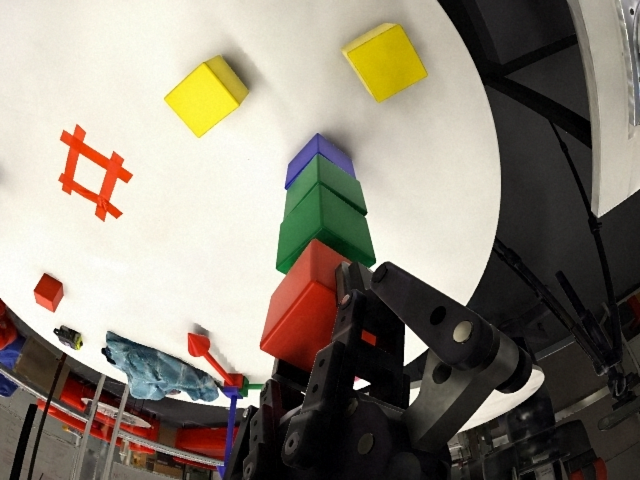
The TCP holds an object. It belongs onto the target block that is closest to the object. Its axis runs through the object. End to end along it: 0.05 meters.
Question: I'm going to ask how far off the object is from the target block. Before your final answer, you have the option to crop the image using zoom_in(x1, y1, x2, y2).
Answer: zoom_in(230, 150, 490, 410)
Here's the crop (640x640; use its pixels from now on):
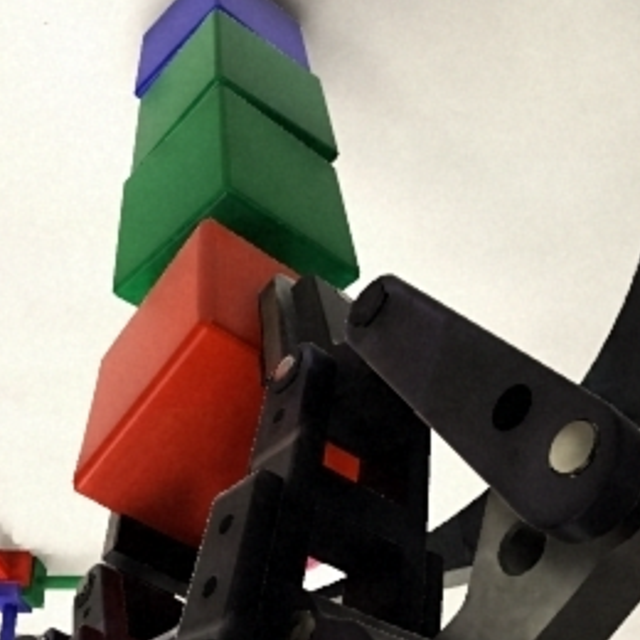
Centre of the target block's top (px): (236, 287)
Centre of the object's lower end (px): (231, 341)
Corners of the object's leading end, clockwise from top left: (205, 213), (368, 317), (253, 447), (97, 361)
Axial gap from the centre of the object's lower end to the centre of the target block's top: 18.7 mm
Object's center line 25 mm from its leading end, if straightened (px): (235, 423)
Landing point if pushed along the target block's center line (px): (229, 287)
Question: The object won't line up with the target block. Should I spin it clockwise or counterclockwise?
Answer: Spin it 5.8° clockwise.
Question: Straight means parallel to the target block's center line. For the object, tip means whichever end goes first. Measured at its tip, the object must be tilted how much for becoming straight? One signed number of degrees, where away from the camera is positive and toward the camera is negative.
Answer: -19.7°
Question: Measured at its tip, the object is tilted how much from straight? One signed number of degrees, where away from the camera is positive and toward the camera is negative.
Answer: +19.7°
